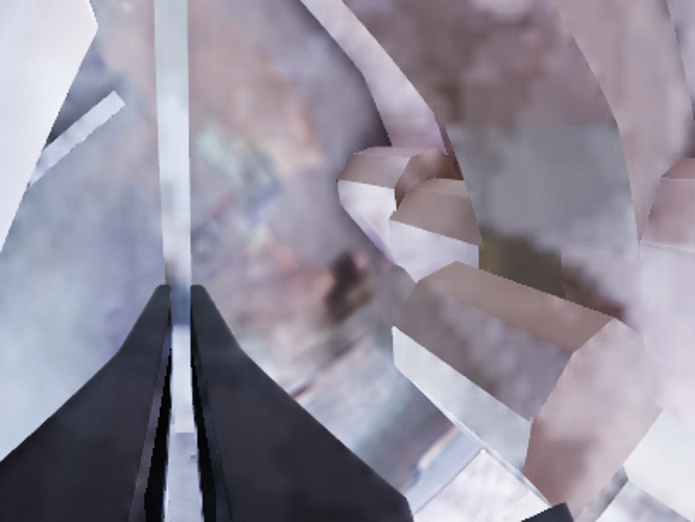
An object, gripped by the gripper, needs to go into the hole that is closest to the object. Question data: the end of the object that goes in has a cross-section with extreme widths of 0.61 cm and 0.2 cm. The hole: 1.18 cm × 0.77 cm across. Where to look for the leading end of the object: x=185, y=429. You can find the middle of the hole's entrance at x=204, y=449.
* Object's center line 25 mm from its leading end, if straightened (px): x=185, y=385
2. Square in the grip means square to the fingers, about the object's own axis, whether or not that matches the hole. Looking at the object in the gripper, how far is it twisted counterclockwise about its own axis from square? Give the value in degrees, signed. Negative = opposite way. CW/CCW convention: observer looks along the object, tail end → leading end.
0
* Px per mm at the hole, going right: 3.1
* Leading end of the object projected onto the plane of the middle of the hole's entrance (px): x=185, y=442
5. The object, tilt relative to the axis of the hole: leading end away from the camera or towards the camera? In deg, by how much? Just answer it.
3° towards
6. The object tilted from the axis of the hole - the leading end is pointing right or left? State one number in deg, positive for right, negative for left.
0
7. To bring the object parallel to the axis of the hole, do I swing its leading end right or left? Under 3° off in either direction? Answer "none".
none
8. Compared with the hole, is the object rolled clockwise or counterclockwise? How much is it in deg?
5° clockwise
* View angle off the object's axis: 33°
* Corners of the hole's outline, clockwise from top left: x=185, y=441, x=220, y=437, x=223, y=457, x=187, y=460
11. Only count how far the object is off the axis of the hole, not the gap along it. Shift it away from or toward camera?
Toward
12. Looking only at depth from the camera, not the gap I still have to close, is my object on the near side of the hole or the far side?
It's on the far side.
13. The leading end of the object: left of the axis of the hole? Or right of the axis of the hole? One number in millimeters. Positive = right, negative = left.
-6.3
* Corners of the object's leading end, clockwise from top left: x=175, y=427, x=194, y=427, x=194, y=432, x=175, y=432
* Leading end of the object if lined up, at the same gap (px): x=204, y=437
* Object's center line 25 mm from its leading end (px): x=184, y=382
